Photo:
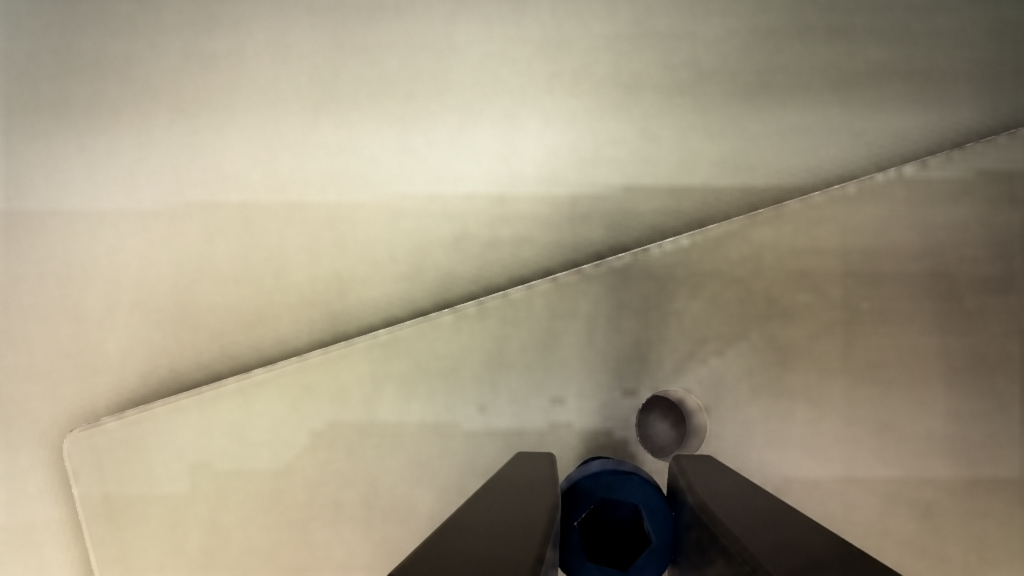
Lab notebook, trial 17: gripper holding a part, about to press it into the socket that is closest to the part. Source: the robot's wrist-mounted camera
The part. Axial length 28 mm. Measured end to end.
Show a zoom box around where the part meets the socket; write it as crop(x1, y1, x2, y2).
crop(440, 186, 830, 576)
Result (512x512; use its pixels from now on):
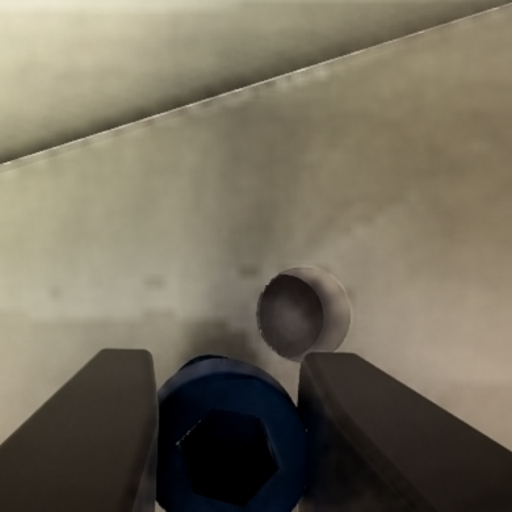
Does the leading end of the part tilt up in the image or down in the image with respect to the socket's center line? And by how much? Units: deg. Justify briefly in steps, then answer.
Leading end at (211, 396)
20 mm back along its center line: (221, 435)
If it were straight, that would be at (236, 408)
The difference has a component of 27.9 px down in the image
At about 12.62 px/mm, that's 27.9 / 12.62 = 2.2 mm
Its back end leans asin(2.2 / 20) = 6° that way, so its leading end points up in the image
Final answer: up, 6°
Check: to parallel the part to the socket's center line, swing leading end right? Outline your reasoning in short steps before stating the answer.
Leading end at (211, 396)
20 mm back along its center line: (221, 435)
If it were straight, that would be at (236, 408)
The difference has a component of 14.8 px left
At about 12.35 px/mm, that's 14.8 / 12.35 = 1.2 mm
Its back end leans asin(1.2 / 20) = 3° that way, so its leading end points right
Final answer: no
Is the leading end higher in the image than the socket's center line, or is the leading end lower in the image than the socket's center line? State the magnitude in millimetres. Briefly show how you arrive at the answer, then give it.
Leading end at (211, 396), socket at (303, 314)
Gap along the axis ≈ 1.7 mm
Pushed straight in, it lands at (209, 395)
Its miss has a component of 81.5 px down in the image
Scale that way ≈ 10.44 px/mm
Offset = 81.5 / 10.44 = 7.8 mm
Final answer: lower, 7.8 mm
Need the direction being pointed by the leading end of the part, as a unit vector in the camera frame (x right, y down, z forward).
[0.04, 0.03, 1.00]
